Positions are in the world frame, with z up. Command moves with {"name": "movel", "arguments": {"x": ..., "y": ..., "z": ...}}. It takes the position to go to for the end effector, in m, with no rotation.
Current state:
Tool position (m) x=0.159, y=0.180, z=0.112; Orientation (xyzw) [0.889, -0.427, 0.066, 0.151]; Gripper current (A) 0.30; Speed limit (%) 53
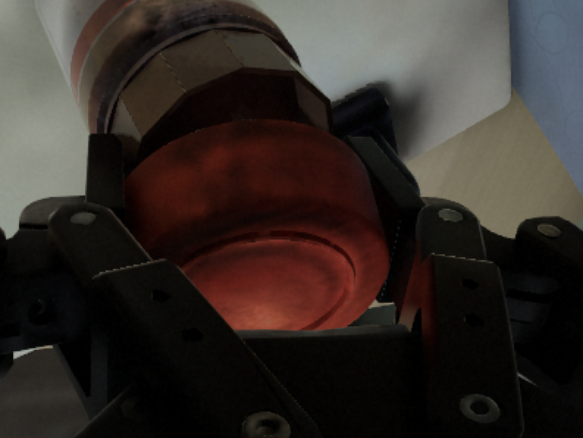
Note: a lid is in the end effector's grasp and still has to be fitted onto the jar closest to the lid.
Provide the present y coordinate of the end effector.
0.180 m
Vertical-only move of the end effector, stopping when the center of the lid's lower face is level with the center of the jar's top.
{"name": "movel", "arguments": {"x": 0.159, "y": 0.180, "z": 0.102}}
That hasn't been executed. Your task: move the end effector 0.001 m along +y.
{"name": "movel", "arguments": {"x": 0.159, "y": 0.181, "z": 0.112}}
